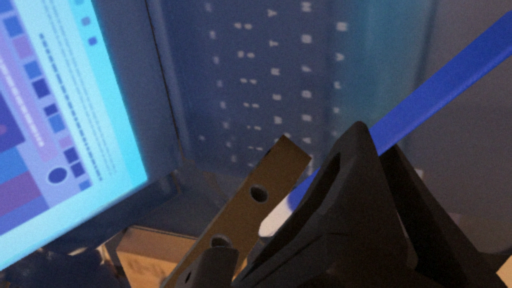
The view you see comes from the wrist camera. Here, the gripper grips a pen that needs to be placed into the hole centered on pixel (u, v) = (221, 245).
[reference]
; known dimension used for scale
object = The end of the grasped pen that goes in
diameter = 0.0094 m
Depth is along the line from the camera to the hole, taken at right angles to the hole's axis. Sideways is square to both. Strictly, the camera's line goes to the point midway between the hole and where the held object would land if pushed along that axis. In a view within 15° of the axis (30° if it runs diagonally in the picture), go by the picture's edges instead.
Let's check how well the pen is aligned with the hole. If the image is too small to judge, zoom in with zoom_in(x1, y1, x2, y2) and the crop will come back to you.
zoom_in(180, 158, 310, 288)
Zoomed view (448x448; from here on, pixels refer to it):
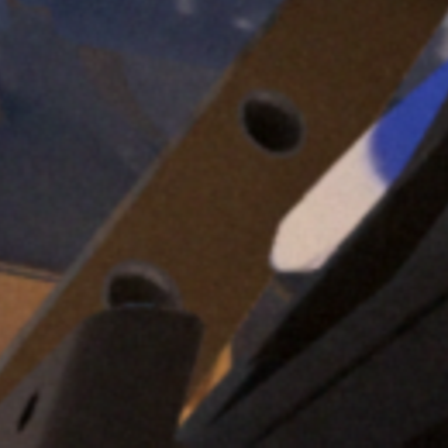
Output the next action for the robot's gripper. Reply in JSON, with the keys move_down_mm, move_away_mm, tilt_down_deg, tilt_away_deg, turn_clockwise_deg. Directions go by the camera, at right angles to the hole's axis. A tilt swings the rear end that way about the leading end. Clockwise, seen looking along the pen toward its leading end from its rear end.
{"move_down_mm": -9.2, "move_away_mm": -11.6, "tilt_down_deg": -2, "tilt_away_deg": 2, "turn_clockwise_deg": 0}
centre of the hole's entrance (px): (142, 300)
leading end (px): (278, 262)
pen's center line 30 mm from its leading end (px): (387, 174)
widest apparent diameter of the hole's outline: 75 px
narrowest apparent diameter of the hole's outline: 62 px
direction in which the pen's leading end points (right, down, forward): [-0.45, 0.51, 0.73]
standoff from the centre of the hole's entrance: 14 mm
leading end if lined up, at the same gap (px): (184, 259)
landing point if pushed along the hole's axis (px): (234, 302)
